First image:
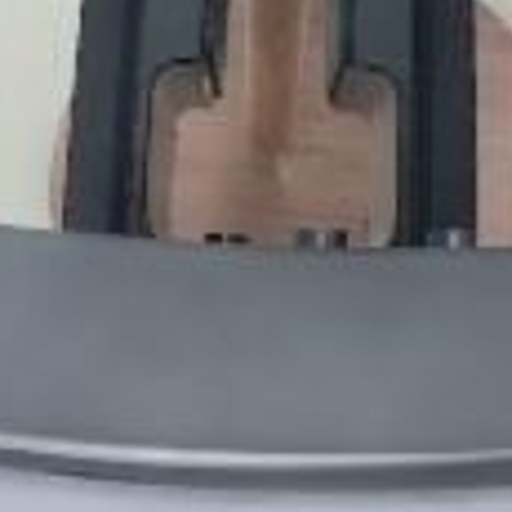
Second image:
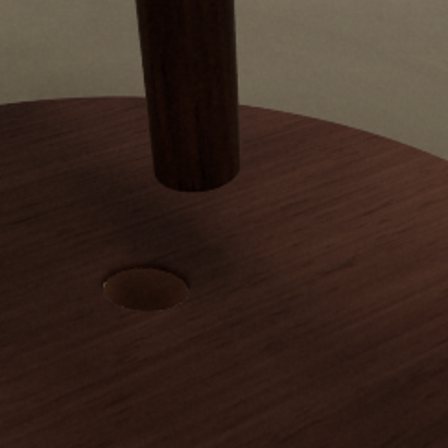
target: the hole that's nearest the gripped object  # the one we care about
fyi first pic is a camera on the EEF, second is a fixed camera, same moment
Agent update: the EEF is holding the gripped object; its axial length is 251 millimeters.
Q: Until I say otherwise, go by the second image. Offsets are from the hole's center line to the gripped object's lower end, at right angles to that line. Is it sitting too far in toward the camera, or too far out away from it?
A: Too far out away from it

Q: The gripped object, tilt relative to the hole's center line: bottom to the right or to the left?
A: Right

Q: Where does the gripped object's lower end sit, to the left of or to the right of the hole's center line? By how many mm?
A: 6.4 mm right

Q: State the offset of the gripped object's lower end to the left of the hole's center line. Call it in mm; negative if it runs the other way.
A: -6.4
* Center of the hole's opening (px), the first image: (300, 166)
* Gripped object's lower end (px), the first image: (270, 134)
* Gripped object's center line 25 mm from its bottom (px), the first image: (271, 104)
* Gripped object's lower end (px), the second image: (197, 171)
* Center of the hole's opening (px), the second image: (145, 284)
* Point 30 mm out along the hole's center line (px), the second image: (154, 85)
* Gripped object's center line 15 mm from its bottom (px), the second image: (189, 67)
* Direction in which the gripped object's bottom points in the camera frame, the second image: [0.12, 0.73, 0.67]
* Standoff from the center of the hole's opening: 17.1 mm
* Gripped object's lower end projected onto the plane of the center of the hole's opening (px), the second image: (189, 278)
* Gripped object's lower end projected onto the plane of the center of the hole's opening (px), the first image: (278, 155)
